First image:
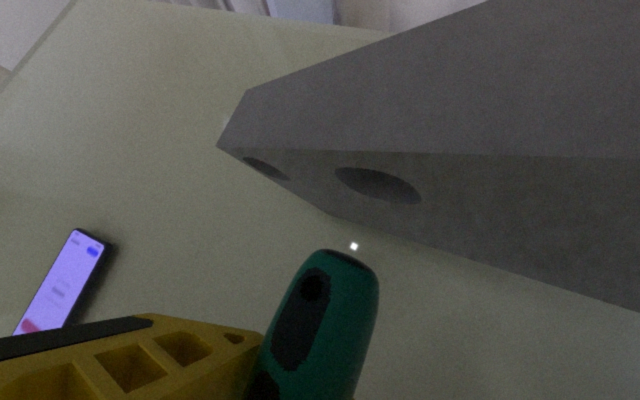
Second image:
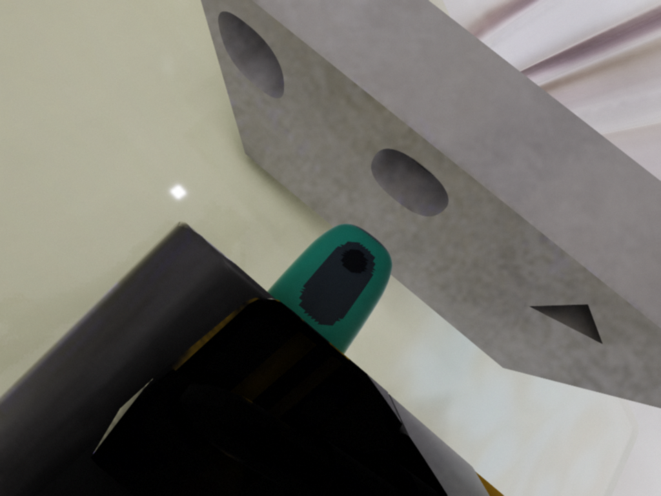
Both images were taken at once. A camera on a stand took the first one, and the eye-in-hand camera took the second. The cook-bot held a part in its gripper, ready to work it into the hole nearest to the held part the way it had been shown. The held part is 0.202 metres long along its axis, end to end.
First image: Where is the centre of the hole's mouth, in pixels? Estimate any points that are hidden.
[375, 186]
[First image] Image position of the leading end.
[349, 254]
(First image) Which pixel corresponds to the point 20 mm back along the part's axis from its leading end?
[325, 315]
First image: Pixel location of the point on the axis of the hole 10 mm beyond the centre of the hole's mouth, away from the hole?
[365, 211]
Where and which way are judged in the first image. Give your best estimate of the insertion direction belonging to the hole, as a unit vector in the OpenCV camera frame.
[0.40, -0.90, 0.17]
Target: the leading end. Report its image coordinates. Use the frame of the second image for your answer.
[369, 239]
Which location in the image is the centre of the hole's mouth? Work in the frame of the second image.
[407, 185]
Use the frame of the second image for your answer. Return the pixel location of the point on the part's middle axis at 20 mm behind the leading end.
[333, 285]
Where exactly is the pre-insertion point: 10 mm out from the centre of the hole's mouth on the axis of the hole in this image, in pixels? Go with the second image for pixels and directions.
[391, 204]
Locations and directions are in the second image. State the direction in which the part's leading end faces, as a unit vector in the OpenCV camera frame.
[0.61, -0.74, 0.27]
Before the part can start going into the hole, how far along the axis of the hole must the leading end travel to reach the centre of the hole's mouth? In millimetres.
26.2 mm
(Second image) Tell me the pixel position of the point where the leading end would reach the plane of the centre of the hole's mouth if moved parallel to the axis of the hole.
[413, 185]
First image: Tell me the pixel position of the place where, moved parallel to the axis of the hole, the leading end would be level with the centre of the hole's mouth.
[377, 184]
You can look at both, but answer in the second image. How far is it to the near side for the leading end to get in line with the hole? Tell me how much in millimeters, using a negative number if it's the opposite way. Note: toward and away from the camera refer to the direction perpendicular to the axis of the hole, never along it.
-2.4
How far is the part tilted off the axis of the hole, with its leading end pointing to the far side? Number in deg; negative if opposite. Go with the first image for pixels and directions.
2
